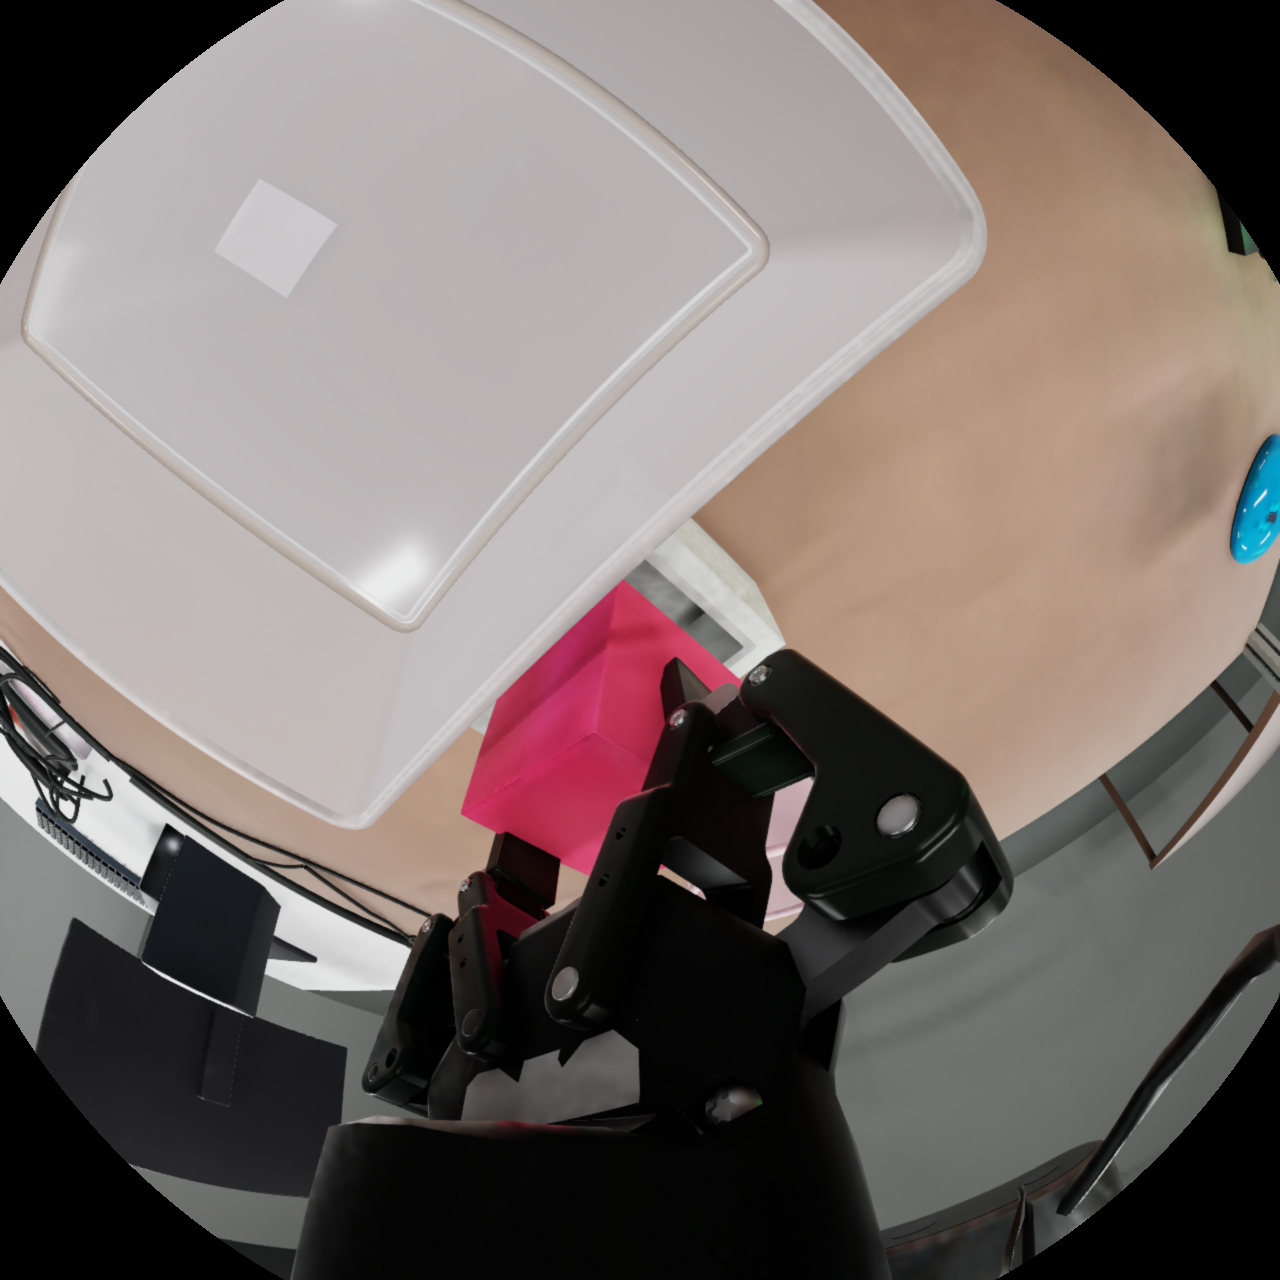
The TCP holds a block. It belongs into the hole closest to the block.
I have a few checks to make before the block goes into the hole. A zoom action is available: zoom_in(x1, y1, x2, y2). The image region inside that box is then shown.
zoom_in(400, 420, 920, 940)
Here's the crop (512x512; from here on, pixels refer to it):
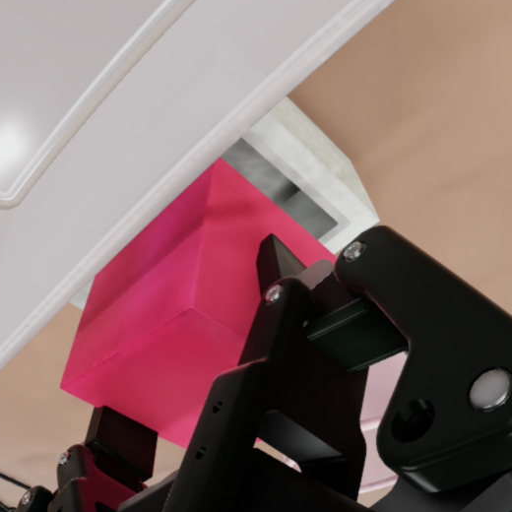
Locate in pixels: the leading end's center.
(218, 252)
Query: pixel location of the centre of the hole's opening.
(219, 229)
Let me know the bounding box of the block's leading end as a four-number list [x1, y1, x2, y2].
[104, 151, 337, 324]
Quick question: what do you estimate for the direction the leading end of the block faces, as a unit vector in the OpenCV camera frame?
[0.05, -0.64, 0.76]
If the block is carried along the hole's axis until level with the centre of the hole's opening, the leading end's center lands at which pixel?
(217, 240)
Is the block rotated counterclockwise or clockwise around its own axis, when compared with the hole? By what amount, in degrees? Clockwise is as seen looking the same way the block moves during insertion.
1° counterclockwise
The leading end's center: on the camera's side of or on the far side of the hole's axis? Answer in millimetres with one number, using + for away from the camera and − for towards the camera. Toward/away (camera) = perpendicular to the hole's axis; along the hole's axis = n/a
5.2
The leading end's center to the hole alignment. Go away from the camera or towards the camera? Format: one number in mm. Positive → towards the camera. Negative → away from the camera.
5.2
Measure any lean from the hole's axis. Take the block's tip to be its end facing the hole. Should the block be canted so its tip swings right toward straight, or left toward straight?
Left
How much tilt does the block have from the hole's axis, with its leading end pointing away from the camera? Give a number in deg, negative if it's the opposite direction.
-2
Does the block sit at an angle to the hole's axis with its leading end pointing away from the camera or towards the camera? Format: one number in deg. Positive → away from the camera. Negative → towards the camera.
-2
